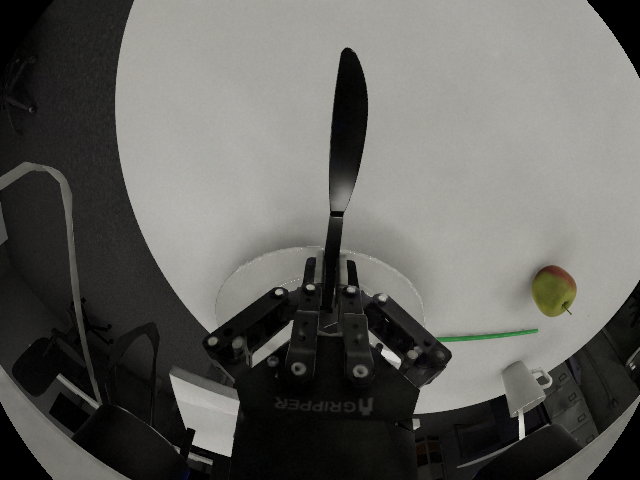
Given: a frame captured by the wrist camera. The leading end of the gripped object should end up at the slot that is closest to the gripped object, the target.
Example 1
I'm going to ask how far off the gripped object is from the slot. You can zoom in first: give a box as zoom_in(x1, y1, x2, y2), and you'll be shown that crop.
zoom_in(270, 250, 370, 350)
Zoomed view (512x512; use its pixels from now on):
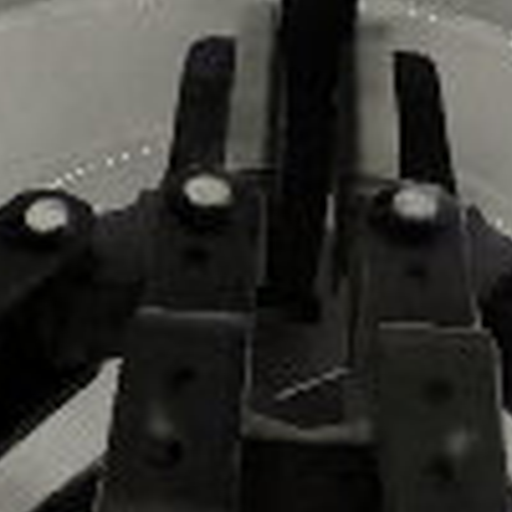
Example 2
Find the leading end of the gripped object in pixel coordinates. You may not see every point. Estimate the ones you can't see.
(278, 301)
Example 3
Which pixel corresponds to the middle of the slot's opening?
(277, 306)
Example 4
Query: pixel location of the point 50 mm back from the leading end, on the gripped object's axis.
(300, 138)
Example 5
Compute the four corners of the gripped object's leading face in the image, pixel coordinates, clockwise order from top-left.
(248, 292), (309, 294), (309, 309), (248, 307)
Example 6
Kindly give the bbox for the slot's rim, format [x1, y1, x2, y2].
[233, 288, 322, 325]
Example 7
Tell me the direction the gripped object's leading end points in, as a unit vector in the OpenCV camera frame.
[-0.05, 0.71, 0.70]
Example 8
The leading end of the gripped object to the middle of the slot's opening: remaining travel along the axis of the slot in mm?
2 mm
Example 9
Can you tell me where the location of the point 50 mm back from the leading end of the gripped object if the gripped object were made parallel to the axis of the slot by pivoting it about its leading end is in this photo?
(312, 83)
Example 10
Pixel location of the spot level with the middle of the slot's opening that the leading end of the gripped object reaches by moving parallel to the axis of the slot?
(277, 309)
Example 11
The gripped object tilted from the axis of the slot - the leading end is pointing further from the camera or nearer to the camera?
Further
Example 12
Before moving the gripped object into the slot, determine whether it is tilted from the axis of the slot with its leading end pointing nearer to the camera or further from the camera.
Further
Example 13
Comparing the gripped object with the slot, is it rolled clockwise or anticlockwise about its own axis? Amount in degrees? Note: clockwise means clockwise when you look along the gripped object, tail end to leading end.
Anticlockwise, 1°
